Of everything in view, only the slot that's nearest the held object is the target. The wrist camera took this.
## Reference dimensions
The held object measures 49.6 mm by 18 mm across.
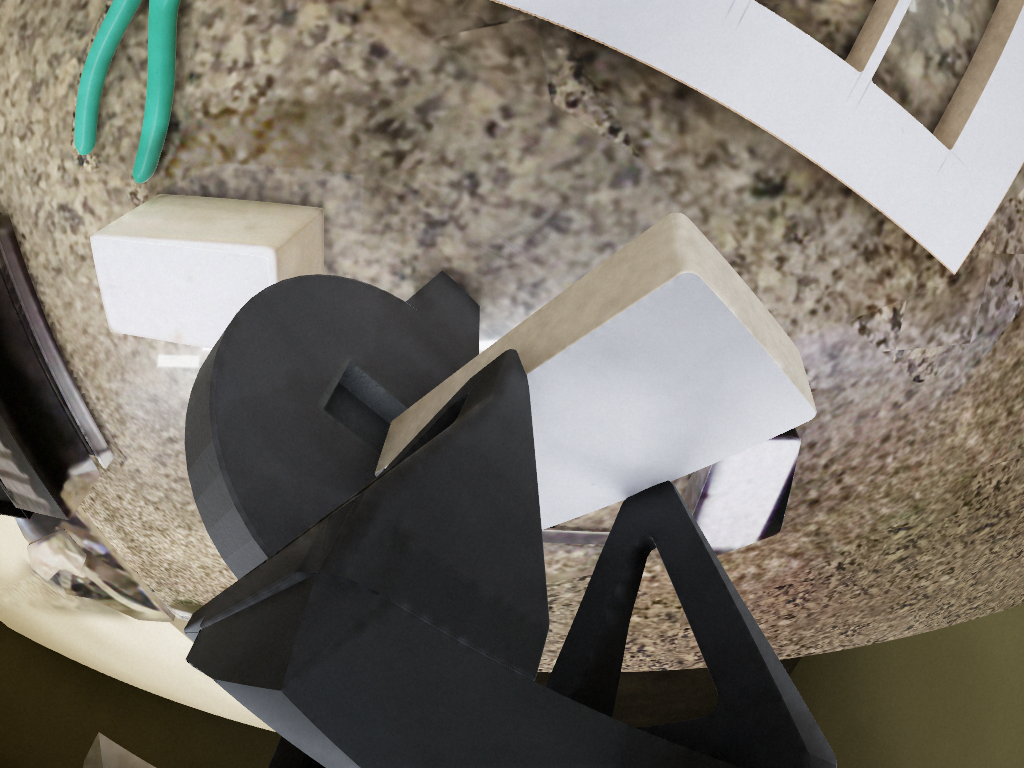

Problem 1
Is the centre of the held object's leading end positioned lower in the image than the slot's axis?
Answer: Yes

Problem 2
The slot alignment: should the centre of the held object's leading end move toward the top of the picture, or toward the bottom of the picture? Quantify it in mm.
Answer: 19 mm up

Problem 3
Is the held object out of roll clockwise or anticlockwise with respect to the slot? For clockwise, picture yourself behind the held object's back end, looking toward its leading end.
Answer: Anticlockwise

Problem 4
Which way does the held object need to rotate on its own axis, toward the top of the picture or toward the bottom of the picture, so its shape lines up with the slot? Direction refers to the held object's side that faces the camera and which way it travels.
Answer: Up

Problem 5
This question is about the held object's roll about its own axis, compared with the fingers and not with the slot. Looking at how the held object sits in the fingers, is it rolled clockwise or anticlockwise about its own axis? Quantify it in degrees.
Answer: 10.8 degrees anticlockwise

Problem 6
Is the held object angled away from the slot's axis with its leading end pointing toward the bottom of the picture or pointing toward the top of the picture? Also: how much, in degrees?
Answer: 1.2 degrees up

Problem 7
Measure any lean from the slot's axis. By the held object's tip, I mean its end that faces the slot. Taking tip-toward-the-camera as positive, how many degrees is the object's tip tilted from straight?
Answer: -11.4 degrees

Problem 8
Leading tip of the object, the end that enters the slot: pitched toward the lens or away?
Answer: Away

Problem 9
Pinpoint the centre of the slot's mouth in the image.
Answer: x=406, y=439

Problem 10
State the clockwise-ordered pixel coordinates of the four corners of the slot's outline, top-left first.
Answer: x=350, y=360, x=474, y=462, x=463, y=515, x=323, y=409

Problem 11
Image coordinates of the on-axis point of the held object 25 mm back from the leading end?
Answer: x=502, y=459

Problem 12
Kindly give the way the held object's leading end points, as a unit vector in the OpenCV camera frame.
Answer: [-0.65, 0.42, 0.63]

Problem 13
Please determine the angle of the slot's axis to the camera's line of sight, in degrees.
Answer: 49.4

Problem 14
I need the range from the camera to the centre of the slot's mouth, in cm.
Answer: 16.6 cm

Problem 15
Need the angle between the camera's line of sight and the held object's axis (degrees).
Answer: 39.4

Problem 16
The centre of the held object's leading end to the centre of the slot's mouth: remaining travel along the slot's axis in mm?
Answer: 6 mm

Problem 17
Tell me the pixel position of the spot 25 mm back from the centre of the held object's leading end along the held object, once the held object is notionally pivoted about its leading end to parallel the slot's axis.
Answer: x=509, y=450

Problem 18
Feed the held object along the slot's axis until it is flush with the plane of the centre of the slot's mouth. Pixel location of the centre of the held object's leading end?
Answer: x=436, y=493

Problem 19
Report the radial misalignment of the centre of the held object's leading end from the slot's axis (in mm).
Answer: 19
